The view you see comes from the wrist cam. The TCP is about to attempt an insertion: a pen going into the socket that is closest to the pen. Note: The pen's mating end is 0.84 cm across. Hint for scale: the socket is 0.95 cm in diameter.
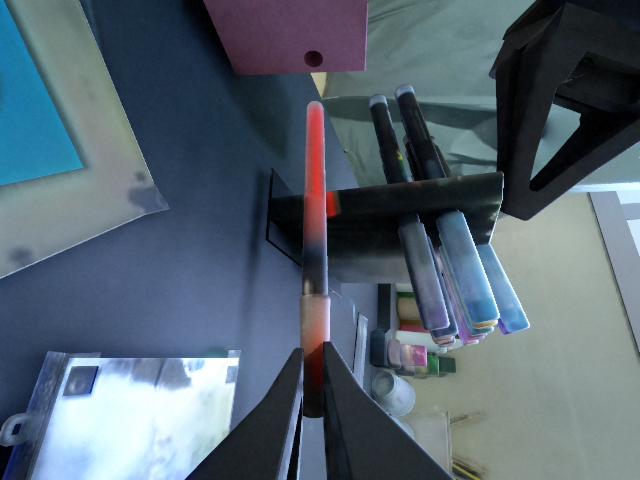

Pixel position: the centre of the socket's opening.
x=313, y=59

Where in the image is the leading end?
x=315, y=105

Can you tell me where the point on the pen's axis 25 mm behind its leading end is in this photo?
x=315, y=150

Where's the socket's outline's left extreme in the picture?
x=303, y=57

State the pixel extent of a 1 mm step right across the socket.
2.1

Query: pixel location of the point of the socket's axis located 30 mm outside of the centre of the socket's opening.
x=308, y=109

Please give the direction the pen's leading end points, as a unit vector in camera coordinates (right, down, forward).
[0.00, -0.95, 0.32]

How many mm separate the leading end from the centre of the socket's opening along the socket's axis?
25.3 mm

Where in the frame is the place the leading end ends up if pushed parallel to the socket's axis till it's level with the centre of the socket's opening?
x=318, y=63

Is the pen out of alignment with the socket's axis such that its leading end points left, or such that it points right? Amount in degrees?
4 deg left

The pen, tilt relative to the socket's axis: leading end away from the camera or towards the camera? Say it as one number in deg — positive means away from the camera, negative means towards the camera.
1

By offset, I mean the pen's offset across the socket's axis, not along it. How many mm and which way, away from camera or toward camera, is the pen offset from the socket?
2.3 mm away from the camera.

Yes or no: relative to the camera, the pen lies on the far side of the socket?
Yes
